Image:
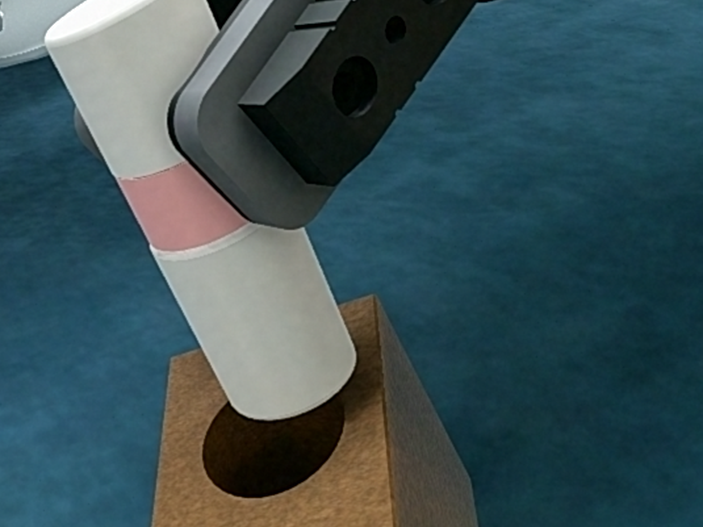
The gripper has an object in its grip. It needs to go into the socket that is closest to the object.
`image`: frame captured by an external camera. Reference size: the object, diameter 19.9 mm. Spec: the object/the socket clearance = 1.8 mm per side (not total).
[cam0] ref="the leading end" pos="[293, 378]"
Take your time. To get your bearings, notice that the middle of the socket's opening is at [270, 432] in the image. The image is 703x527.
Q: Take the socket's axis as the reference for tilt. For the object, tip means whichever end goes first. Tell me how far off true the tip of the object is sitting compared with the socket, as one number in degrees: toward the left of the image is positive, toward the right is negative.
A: 6.6°

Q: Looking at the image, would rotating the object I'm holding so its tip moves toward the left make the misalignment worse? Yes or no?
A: Yes

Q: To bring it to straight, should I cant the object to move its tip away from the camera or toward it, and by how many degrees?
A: Tip away from the camera, 9.5°

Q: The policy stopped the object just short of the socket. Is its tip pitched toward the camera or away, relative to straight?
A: Its tip is pitched toward the camera.

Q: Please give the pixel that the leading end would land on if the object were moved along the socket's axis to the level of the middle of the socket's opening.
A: [305, 397]

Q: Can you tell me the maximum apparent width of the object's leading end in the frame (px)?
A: 134

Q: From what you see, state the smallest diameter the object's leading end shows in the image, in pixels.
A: 73

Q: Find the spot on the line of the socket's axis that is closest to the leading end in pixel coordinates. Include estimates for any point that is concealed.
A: [257, 414]

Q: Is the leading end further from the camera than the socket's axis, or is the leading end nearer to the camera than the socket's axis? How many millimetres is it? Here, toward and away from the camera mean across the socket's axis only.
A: 2.3 mm further

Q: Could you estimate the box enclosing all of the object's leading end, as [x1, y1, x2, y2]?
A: [231, 337, 357, 423]

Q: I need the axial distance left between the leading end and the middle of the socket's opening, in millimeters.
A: 4.7
